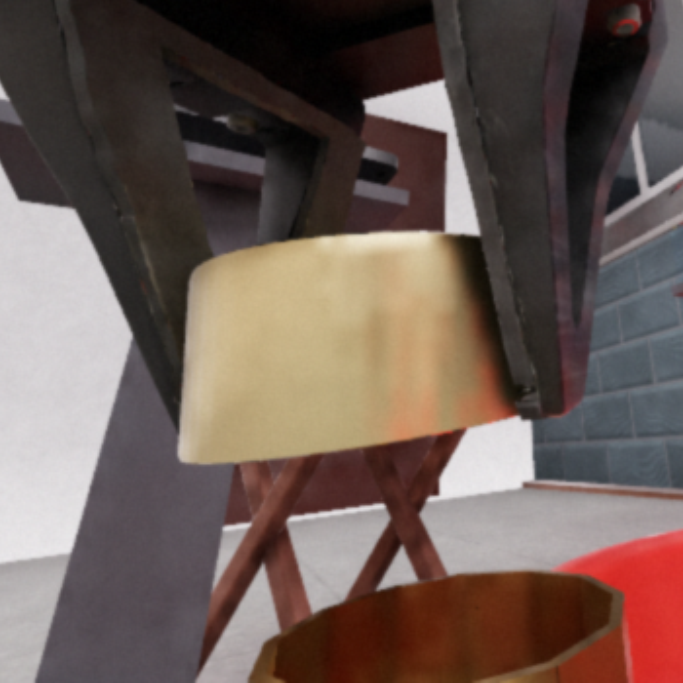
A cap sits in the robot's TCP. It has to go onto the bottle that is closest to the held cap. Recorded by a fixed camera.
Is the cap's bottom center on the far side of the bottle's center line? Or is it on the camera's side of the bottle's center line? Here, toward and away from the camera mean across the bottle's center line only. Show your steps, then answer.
Bottom at (387, 424), bottle at (452, 614)
Gap along the axis ≈ 22.0 mm
Pushed straight on, it lands at (375, 615)
Its miss has a component of 13.5 px away from the camera
Scale that way ≈ 2.52 px/mm
Offset = 13.5 / 2.52 = 5.4 mm
=> Far side
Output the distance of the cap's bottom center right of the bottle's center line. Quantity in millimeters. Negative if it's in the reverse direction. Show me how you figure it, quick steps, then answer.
Bottom at (387, 424), bottle at (452, 614)
Gap along the axis ≈ 22.0 mm
Pushed straight on, it lands at (375, 615)
Its miss has a component of 79.0 px left
Scale that way ≈ 8.64 px/mm
Offset = 79.0 / 8.64 = 9.1 mm
=> -9.1
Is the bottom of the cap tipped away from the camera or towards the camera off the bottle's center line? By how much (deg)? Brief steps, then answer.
If it were straight, the cap would be seen about 92° from end-on
It's seen about 85° from end-on
Its rear end leans 92 - 85 = 7° towards the camera, so its bottom points away from the camera
=> Away, 7°
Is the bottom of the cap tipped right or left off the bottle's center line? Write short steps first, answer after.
Bottom at (387, 424)
20 mm back along its center line: (385, 285)
If it were straight, that would be at (396, 289)
The difference has a component of 10.0 px left
At about 6.67 px/mm, that's 10.0 / 6.67 = 1.5 mm
Its rear end leans asin(1.5 / 20) = 4° that way, so its bottom points right
=> Right
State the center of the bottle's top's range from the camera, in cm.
7.6 cm
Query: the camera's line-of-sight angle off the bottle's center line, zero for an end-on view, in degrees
76°
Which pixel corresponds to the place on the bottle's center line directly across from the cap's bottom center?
(454, 417)
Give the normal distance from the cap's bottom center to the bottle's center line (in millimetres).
10.6 mm
